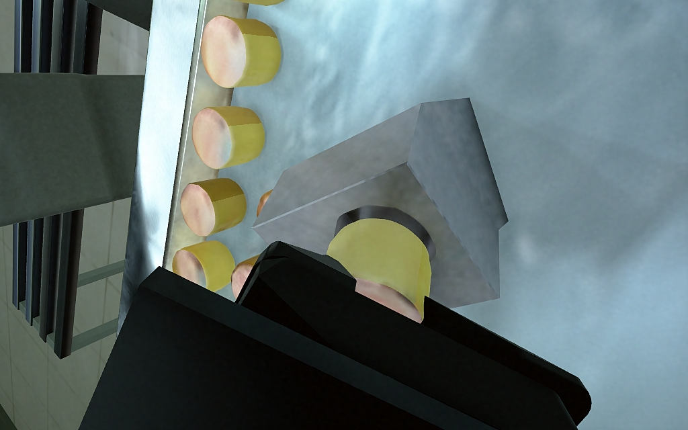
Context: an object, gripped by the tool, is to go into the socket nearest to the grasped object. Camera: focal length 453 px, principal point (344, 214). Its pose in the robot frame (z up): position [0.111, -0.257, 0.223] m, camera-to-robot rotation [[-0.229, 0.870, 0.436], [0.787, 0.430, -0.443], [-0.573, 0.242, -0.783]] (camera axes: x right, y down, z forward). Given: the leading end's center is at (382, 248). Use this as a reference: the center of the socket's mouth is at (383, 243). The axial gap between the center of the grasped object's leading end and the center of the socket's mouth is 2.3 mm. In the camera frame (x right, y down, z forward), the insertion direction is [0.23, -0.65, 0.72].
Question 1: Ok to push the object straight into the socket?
Yes. It's lined up and straight, so slide it straight in.
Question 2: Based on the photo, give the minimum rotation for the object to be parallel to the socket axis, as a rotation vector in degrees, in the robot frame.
[0, 1, 0]
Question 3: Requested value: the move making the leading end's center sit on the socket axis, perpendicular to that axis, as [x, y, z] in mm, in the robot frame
[-0.4, 0.1, 0.1]
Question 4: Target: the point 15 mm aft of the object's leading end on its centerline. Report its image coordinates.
(374, 277)
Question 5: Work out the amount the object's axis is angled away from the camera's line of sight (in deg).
46.1
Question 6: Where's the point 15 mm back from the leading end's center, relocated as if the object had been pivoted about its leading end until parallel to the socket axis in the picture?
(374, 277)
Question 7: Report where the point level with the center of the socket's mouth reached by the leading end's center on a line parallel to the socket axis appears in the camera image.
(383, 244)
